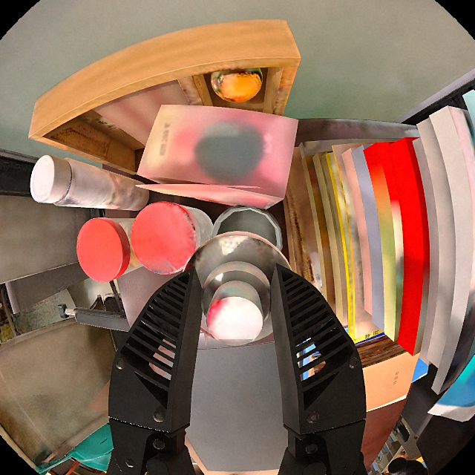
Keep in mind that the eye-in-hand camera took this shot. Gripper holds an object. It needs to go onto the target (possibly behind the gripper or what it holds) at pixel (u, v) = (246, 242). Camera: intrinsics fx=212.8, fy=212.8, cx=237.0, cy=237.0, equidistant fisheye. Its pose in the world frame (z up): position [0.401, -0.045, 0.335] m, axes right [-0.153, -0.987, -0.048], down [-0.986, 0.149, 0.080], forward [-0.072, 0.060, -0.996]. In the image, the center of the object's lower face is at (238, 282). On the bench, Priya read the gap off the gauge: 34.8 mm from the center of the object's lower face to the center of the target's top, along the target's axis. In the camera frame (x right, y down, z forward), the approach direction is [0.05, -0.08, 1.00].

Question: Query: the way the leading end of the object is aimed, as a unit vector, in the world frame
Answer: [-0.02, 0.03, -1.00]
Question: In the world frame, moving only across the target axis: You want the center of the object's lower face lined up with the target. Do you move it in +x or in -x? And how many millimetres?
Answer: 19 mm +x
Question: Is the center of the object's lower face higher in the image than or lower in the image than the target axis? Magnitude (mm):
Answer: 20 mm lower
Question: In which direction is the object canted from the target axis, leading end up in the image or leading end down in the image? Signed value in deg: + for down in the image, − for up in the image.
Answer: 1
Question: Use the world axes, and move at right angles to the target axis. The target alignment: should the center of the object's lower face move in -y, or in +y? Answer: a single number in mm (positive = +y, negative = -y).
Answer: -8
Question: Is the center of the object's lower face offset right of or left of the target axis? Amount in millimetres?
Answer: 4 mm left
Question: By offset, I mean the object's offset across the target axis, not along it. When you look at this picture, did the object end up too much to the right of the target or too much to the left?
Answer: left
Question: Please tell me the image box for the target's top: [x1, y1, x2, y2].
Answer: [210, 206, 282, 278]
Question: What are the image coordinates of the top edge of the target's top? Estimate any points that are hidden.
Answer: (246, 206)
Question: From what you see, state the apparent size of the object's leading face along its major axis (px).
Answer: 100
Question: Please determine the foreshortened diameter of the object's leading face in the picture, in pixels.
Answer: 95
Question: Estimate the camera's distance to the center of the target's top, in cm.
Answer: 15.9 cm
